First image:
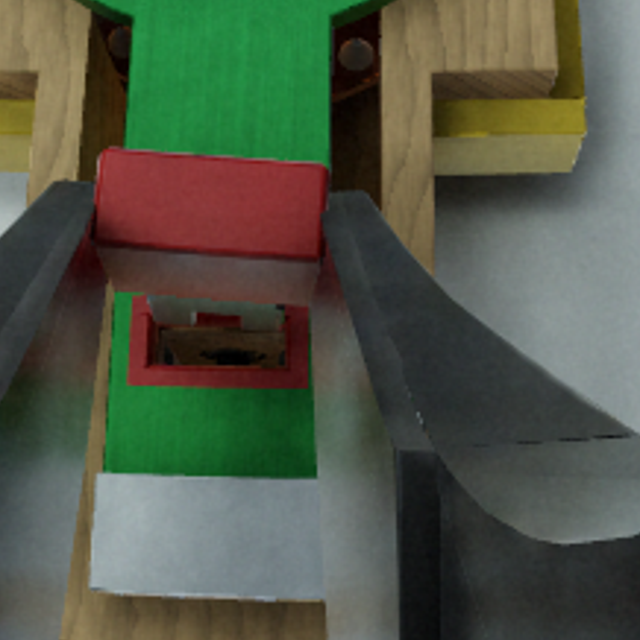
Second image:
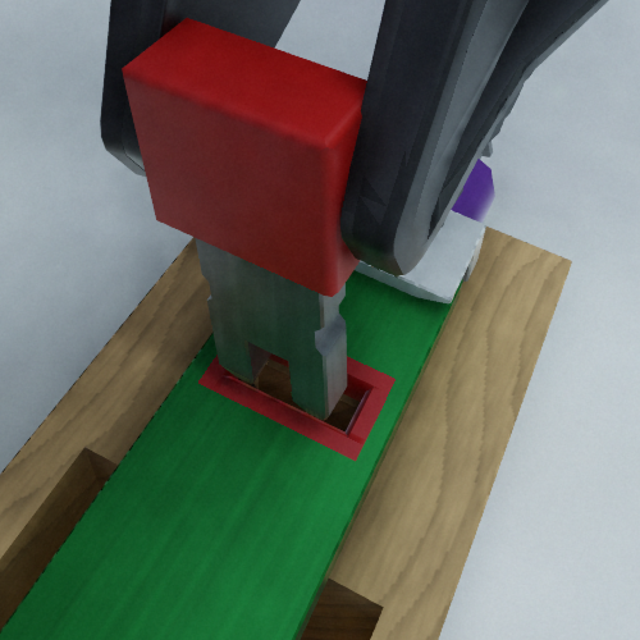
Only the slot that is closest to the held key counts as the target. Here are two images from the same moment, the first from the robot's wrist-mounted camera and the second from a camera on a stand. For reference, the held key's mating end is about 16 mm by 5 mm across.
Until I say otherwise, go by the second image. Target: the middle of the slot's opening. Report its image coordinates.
(298, 381)

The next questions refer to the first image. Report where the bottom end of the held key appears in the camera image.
(219, 314)

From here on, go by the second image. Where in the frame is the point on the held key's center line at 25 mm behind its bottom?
(270, 266)

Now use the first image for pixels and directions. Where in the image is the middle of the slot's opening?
(218, 342)

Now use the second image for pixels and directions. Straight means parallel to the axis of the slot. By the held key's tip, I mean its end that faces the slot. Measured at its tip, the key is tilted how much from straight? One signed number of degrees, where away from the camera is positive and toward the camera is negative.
-4°

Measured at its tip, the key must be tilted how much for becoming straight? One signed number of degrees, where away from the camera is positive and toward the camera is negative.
+4°

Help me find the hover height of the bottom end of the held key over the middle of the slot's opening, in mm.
2.6

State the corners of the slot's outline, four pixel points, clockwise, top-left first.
(254, 333), (368, 387), (346, 432), (227, 374)

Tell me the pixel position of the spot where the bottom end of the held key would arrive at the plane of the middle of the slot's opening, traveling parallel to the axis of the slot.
(284, 400)

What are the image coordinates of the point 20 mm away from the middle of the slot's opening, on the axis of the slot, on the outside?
(299, 296)

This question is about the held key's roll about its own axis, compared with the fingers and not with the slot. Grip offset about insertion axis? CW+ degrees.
+2°

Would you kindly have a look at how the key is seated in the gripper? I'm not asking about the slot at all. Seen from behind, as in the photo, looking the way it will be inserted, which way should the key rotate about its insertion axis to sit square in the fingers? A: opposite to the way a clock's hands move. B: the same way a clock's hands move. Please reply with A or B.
A

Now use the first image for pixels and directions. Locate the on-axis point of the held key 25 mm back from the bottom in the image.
(216, 269)

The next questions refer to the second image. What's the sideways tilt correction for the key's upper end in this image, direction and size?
Right, 3°

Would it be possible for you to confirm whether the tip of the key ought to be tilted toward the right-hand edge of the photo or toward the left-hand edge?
It ought to be tilted toward the left-hand edge.

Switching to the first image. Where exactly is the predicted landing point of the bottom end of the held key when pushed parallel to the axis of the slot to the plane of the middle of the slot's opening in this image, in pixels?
(221, 319)

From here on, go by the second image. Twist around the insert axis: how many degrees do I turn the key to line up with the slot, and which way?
3°, counterclockwise

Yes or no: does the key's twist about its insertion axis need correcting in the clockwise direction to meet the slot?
No

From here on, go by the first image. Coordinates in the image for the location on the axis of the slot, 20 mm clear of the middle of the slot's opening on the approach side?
(202, 306)

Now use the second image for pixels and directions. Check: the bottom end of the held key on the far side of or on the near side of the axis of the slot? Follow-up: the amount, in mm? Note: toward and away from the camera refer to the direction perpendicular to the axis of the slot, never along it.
2.6 mm to the near side

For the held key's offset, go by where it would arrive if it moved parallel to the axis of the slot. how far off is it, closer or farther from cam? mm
closer, 2.6 mm

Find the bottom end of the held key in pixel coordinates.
(284, 390)

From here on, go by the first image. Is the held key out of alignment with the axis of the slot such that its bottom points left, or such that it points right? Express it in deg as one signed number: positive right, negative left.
-4
